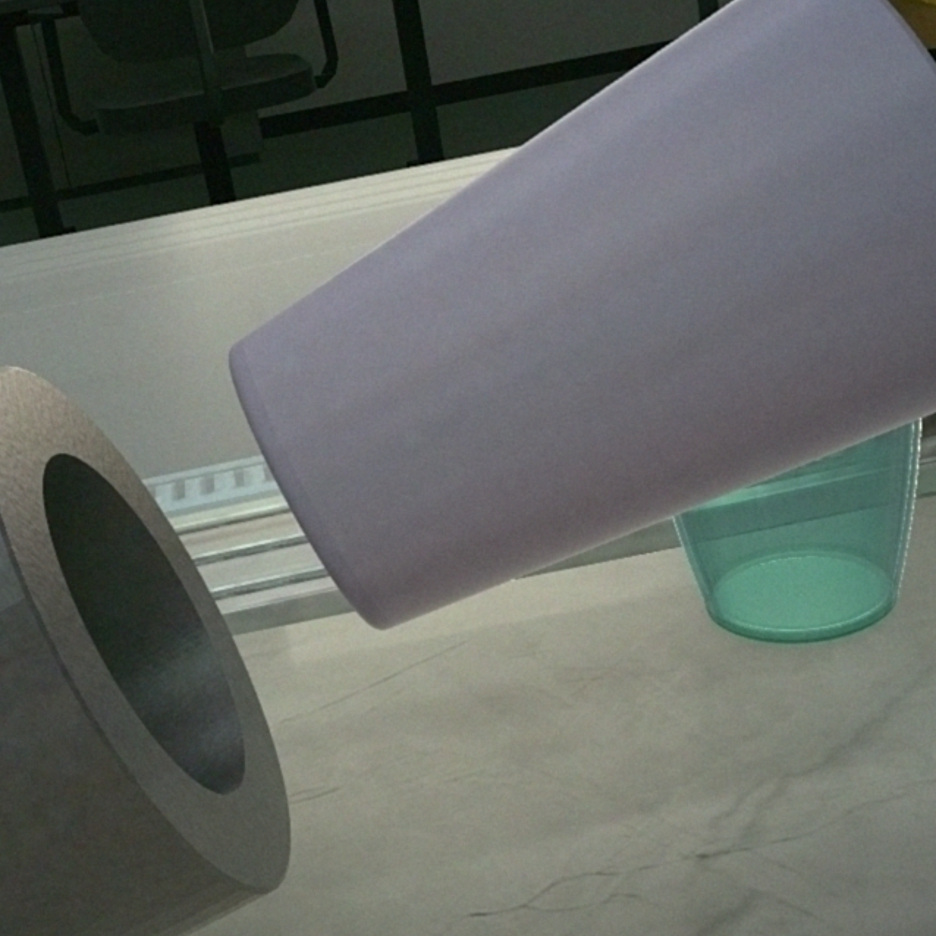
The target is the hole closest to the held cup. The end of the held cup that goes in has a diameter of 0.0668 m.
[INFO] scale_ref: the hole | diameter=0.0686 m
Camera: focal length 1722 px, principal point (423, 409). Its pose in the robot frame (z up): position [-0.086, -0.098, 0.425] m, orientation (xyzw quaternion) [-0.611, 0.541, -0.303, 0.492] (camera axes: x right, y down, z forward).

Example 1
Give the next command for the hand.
Shift the held cup 7.5 mm down in the image and 17.0 mm toward the camera. Then push it straight in.
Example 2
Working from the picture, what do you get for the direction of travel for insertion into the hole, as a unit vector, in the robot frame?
[-0.30, 0.90, -0.33]
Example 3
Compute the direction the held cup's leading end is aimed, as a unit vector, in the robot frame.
[-0.33, 0.89, -0.31]
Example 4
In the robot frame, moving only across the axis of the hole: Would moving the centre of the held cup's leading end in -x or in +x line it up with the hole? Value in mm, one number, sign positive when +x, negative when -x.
-17.4
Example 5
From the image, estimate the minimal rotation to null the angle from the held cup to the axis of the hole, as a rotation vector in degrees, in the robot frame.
[-1, -1, -2]
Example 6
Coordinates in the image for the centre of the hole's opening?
(148, 620)
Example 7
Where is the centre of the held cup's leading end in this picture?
(303, 490)
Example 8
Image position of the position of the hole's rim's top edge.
(58, 453)
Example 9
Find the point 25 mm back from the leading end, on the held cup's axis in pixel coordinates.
(420, 428)
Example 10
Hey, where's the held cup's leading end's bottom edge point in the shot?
(379, 632)
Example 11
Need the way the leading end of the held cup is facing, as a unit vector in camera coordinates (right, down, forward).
[-0.88, 0.47, 0.04]
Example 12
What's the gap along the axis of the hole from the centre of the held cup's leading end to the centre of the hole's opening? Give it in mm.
33.4 mm
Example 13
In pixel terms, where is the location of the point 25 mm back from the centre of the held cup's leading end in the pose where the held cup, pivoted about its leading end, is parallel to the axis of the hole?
(419, 427)
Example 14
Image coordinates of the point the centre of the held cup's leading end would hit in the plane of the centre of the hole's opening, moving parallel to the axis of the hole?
(151, 573)
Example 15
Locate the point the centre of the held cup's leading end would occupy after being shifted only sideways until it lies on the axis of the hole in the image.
(309, 533)
